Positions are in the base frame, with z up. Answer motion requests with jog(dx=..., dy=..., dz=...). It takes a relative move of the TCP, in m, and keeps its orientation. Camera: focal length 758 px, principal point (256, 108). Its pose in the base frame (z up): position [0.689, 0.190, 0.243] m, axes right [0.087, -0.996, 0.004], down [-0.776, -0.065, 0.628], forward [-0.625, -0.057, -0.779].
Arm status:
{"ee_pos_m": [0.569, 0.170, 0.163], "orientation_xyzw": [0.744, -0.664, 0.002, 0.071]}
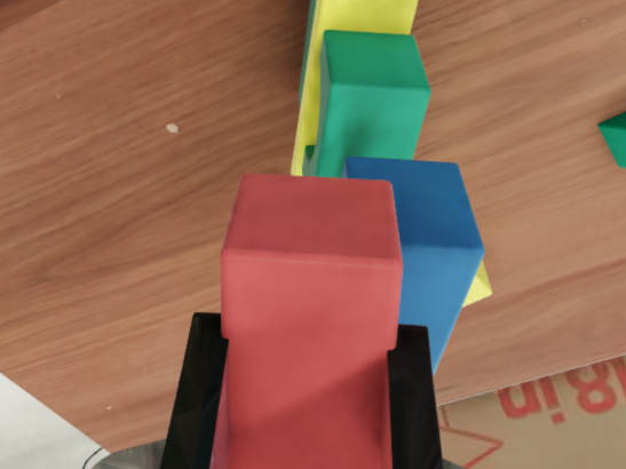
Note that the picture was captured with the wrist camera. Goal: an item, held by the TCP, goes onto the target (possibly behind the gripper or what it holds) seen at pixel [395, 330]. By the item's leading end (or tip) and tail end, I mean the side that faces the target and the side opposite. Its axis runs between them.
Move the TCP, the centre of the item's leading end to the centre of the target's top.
jog(dx=-0.024, dy=-0.025, dz=-0.012)
